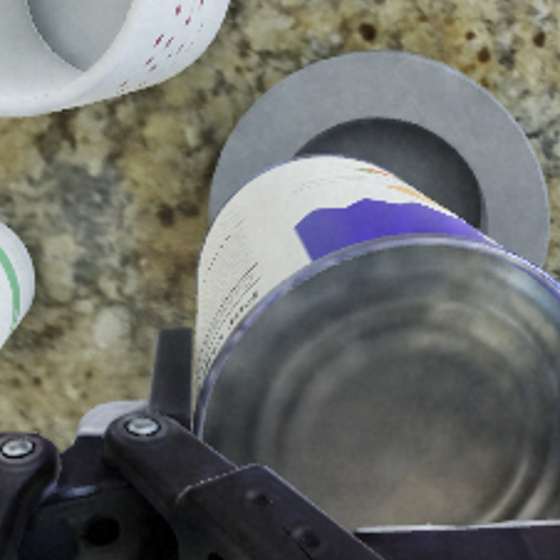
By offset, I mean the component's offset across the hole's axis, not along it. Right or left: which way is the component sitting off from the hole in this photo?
left
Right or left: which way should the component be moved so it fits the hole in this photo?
right
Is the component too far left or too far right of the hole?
left
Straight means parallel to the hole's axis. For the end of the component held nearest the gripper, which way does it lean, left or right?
right
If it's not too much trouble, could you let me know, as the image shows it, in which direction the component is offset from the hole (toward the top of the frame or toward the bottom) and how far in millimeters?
Toward the bottom of the frame, 2.1 mm
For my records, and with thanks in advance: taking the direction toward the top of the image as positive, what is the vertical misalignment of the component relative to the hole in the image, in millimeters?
-2.1 mm
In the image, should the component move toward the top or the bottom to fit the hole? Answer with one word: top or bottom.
top
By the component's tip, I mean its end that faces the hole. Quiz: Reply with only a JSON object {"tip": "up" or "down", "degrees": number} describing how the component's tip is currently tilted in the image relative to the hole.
{"tip": "down", "degrees": 3.1}
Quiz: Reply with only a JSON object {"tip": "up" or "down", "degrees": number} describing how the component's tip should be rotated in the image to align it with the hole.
{"tip": "up", "degrees": 3.1}
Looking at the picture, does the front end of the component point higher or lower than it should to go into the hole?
lower
